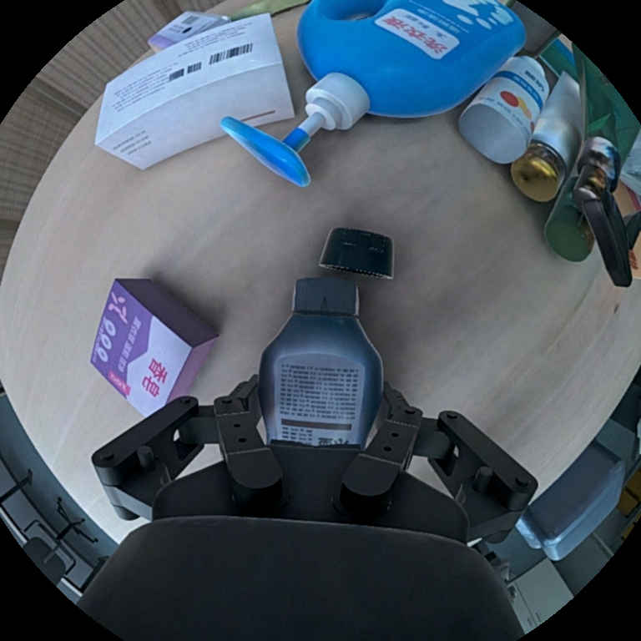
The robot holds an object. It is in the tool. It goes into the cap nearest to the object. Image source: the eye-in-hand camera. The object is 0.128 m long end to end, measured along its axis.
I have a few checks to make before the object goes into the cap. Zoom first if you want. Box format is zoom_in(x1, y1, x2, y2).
zoom_in(210, 230, 460, 480)
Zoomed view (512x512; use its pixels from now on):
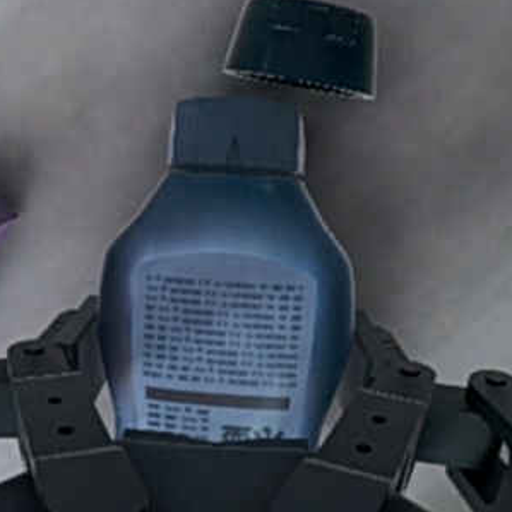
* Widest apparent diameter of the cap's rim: 134 px
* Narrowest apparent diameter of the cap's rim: 6 px
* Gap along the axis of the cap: 9 mm
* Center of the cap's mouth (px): [297, 84]
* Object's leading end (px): [238, 110]
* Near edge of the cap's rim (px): [302, 81]
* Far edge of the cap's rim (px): [294, 86]
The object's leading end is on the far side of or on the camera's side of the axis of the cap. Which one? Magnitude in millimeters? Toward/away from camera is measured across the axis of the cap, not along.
Hard to tell from this view: somewhere between 16 mm to the camera's side and 11 mm to the far side. A closer look or another angle would help.
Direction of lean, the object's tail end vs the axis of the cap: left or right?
Right
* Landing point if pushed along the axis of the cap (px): [244, 75]
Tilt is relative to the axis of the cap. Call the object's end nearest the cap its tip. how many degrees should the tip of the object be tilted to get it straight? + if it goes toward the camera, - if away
+11.8°
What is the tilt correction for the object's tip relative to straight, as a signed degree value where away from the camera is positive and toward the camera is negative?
-11.8°
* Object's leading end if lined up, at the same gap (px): [291, 119]
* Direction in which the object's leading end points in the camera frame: [0.06, -1.00, 0.05]
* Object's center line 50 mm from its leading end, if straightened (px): [208, 288]
